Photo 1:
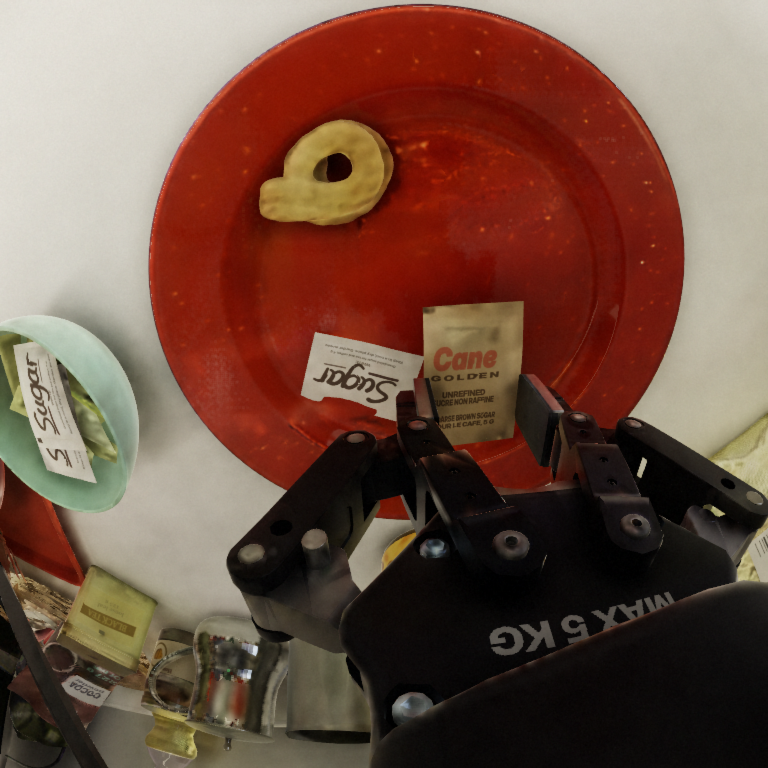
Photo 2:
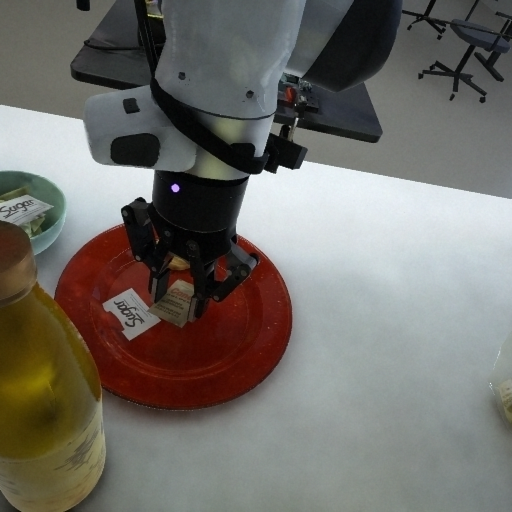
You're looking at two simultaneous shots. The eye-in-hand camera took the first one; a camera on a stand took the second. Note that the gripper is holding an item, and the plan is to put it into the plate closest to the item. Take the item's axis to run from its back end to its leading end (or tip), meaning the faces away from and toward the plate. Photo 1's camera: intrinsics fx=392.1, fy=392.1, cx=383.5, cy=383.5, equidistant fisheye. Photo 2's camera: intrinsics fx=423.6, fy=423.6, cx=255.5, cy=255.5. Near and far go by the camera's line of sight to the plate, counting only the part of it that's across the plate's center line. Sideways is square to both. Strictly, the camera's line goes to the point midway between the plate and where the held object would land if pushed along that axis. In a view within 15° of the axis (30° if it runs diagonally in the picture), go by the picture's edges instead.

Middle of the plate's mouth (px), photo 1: (440, 314)
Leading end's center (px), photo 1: (472, 377)
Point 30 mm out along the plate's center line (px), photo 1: (454, 343)
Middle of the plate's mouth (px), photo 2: (180, 296)
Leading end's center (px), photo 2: (180, 302)
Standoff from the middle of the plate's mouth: 20 mm
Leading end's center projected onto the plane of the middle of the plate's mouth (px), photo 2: (178, 312)
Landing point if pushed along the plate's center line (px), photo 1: (462, 355)

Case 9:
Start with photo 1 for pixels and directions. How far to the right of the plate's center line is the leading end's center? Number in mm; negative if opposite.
+1

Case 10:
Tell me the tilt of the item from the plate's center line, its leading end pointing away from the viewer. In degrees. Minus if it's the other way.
+8

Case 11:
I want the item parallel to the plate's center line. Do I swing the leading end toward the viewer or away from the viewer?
Toward

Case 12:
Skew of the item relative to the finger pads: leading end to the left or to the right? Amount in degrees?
Can't tell exactly from this view: somewhere between 22 degrees left and 12 degrees right. A closer look or another angle would help.

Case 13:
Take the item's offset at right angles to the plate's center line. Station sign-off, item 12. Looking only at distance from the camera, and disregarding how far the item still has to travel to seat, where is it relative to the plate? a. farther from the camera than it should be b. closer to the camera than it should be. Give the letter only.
a

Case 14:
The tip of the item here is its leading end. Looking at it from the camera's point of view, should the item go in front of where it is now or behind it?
front

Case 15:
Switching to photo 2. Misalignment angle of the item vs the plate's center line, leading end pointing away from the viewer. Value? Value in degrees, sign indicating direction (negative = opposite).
-8
